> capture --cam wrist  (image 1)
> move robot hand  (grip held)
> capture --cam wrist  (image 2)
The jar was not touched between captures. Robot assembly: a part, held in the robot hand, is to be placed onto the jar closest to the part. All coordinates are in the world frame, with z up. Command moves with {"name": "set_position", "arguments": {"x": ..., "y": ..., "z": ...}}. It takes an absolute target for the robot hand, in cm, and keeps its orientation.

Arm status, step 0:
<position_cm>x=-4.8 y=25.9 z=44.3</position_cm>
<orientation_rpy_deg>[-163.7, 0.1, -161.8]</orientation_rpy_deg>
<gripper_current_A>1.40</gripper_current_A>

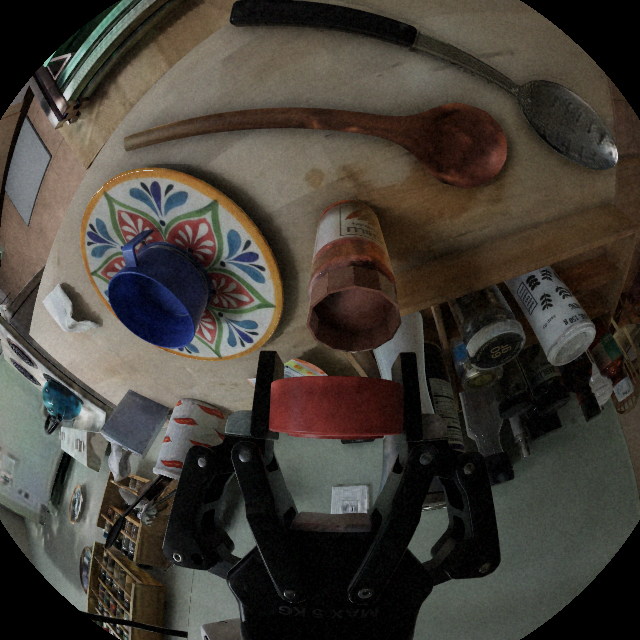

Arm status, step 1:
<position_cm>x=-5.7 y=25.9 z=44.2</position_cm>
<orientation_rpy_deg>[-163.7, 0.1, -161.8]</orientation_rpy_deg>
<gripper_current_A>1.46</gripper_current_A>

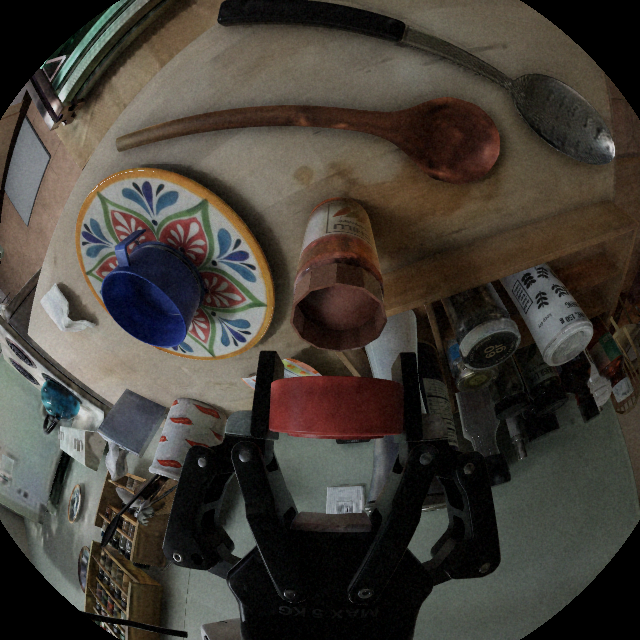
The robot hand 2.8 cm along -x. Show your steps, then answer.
Now at x=-5.7 y=25.9 z=44.2
Move by x=-2.8 y=0.0 z=0.0
x: -5.7 - 2.8 = -8.5
y: 25.9 + 0.0 = 25.9
z: 44.2 + 0.0 = 44.2
So: {"name": "set_position", "arguments": {"x": -8.5, "y": 25.9, "z": 44.2}}

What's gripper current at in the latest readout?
1.46 A

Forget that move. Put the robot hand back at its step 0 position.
{"name": "set_position", "arguments": {"x": -4.8, "y": 25.9, "z": 44.3}}

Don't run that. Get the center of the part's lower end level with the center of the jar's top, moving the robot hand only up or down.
{"name": "set_position", "arguments": {"x": -5.7, "y": 25.9, "z": 40.5}}
